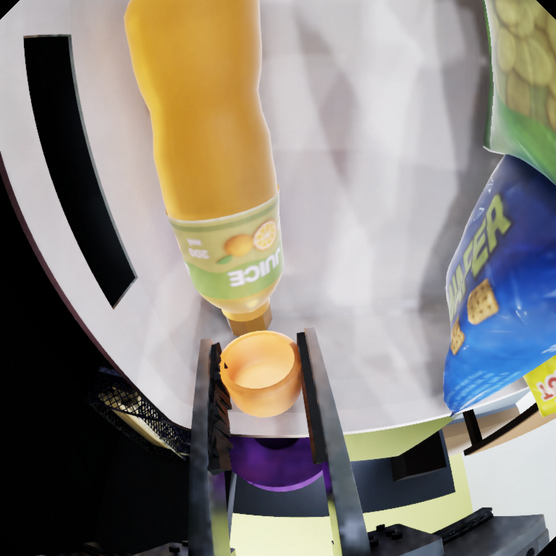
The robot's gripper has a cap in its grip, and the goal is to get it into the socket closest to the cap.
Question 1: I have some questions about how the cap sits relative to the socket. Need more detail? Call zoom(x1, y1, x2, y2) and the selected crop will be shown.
zoom(190, 310, 360, 480)
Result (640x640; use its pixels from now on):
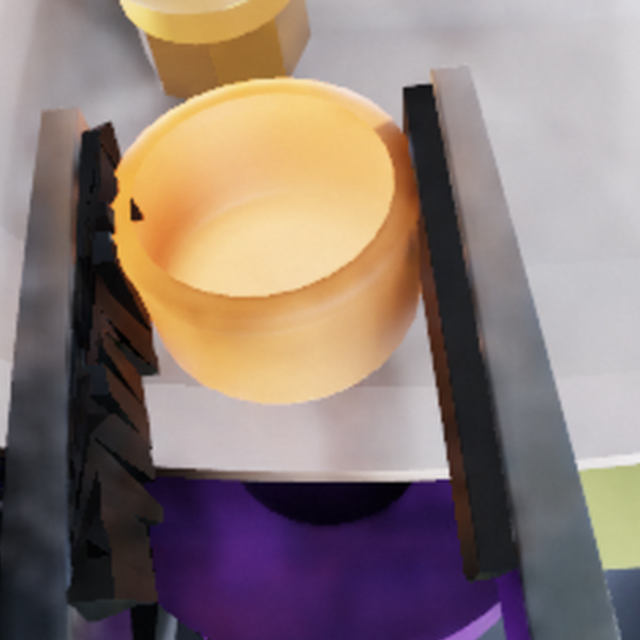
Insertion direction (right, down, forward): [0.08, 0.78, 0.62]

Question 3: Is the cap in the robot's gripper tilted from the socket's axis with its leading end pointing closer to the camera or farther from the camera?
Closer
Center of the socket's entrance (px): [327, 431]
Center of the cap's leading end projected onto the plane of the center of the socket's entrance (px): [328, 444]

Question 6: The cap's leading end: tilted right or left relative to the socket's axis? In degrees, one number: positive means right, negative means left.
0

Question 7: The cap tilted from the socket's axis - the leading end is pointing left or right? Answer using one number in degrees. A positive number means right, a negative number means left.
0

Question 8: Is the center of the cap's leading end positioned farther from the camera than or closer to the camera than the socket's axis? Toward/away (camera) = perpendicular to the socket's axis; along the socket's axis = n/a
Closer
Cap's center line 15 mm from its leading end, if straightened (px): [270, 225]
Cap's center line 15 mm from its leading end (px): [266, 212]
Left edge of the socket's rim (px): [228, 453]
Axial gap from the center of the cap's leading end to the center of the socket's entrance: 53.4 mm
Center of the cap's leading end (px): [287, 293]
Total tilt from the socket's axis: 7°
